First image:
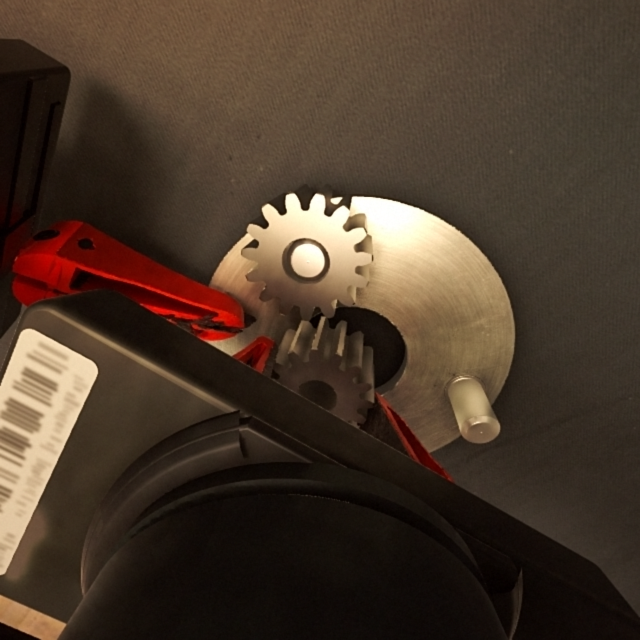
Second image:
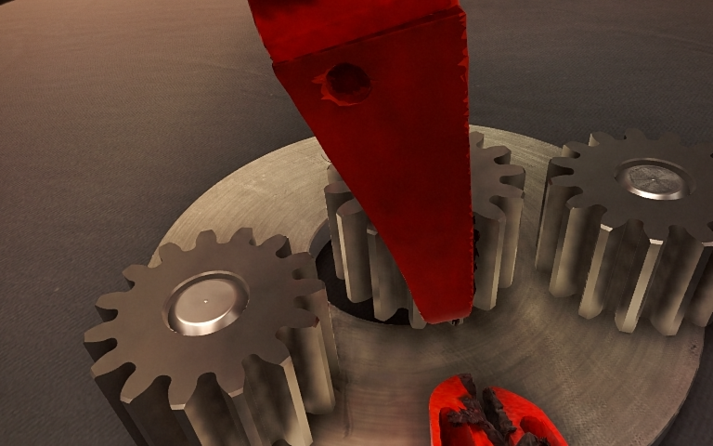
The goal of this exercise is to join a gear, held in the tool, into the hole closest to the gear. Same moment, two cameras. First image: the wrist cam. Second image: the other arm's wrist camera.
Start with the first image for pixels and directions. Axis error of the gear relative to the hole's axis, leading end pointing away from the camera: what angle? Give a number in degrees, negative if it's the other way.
0
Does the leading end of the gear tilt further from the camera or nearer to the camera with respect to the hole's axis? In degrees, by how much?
0 degrees
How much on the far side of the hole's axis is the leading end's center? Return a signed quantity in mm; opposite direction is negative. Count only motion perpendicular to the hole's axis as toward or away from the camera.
-0.4
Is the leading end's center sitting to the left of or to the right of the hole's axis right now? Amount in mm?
10.4 mm left
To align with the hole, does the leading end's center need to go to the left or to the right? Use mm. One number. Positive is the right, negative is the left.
10.4
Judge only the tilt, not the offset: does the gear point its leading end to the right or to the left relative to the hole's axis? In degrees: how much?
1 degree right
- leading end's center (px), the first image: (325, 359)
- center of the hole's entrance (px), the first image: (349, 358)
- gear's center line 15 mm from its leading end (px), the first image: (320, 380)
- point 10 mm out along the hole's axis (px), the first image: (348, 371)
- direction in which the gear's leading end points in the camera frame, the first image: [0.14, -0.44, 0.88]
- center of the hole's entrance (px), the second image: (403, 248)
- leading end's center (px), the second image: (423, 260)
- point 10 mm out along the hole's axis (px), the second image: (402, 218)
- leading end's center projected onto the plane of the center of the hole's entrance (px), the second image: (423, 273)
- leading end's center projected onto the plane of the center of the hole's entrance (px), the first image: (326, 354)
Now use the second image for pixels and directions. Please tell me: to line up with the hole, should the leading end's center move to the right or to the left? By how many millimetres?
4.9 mm left
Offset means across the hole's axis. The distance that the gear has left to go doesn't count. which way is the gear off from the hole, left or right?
right
